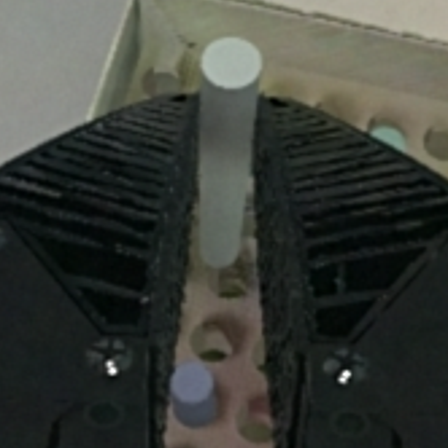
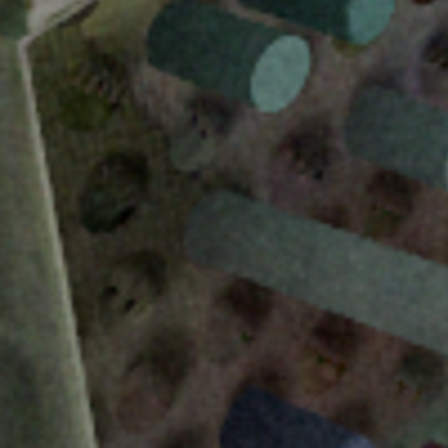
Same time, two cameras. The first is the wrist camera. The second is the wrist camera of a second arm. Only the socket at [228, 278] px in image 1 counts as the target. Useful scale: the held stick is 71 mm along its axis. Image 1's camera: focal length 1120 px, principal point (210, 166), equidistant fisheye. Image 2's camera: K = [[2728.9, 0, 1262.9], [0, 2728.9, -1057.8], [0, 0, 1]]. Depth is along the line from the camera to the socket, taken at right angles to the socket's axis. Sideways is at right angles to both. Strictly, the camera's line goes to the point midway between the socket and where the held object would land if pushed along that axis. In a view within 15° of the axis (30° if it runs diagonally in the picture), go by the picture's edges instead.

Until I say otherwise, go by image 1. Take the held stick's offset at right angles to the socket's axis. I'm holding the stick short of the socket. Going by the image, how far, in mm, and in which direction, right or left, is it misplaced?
2 mm, left
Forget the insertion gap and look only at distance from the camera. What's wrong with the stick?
Too far from the camera.
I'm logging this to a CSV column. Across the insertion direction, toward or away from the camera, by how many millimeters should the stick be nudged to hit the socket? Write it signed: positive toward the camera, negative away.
5
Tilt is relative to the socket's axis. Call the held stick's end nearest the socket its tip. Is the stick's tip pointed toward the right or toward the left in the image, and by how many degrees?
Toward the left, 1.9°
